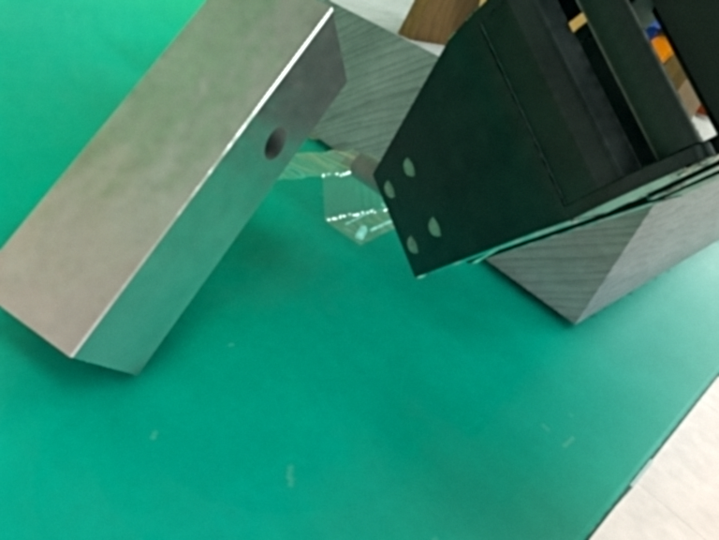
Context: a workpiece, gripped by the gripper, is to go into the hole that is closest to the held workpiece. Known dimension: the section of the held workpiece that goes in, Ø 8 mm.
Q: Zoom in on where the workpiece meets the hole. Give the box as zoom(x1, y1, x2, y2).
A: zoom(210, 20, 410, 220)
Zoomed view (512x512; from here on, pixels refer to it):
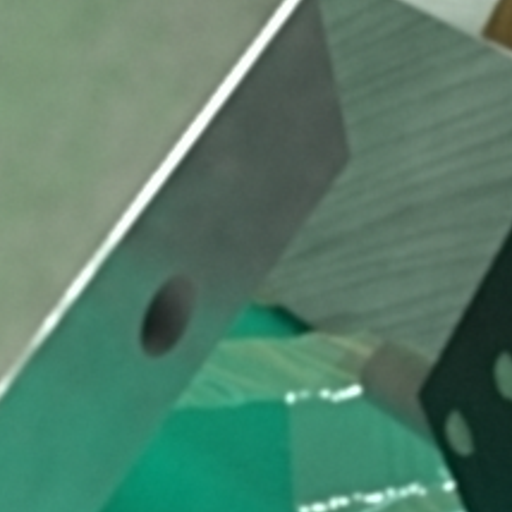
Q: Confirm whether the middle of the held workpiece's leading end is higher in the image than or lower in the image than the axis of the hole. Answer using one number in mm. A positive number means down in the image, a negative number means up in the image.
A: -5.5
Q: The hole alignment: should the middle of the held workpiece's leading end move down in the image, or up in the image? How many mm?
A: 5.5 mm down
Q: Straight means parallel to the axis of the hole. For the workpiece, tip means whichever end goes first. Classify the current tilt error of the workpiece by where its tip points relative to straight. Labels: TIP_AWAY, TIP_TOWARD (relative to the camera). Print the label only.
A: TIP_AWAY
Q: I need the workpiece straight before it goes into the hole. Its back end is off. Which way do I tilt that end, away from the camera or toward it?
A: Away from the camera.
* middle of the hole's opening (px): (168, 316)
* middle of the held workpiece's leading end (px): (385, 372)
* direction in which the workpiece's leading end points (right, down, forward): [-0.62, -0.52, 0.59]
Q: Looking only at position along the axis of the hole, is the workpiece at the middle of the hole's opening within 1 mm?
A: no
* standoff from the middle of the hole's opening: 26.8 mm
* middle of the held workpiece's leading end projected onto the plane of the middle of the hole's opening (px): (188, 271)
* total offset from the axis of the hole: 5.5 mm
